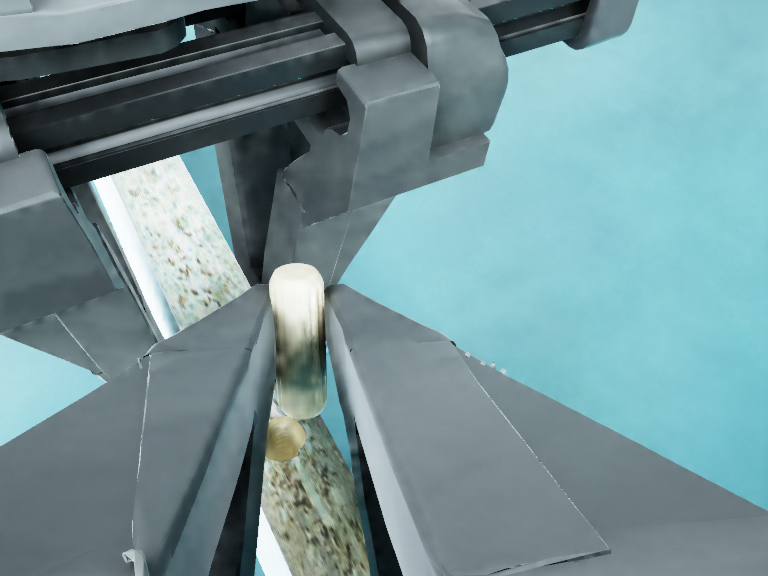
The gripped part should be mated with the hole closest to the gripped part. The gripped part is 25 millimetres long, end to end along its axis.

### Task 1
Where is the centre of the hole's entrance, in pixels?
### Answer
(282, 438)
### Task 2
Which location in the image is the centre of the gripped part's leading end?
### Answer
(303, 408)
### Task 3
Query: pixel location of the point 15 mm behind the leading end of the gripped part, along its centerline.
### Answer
(298, 328)
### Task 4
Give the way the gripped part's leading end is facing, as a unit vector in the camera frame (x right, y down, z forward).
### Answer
[-0.01, 0.89, 0.46]
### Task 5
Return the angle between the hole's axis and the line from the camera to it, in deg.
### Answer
26 deg
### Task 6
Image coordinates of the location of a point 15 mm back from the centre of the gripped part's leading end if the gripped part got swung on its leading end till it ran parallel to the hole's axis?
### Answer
(301, 358)
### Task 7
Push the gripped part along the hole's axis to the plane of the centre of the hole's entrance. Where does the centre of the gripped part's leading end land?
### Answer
(304, 433)
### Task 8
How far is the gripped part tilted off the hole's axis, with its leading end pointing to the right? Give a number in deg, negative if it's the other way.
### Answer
0
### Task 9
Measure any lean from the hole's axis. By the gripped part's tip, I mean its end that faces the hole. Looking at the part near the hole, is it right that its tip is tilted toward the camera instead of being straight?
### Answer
Yes
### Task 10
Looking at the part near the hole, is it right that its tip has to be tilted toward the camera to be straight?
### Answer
No
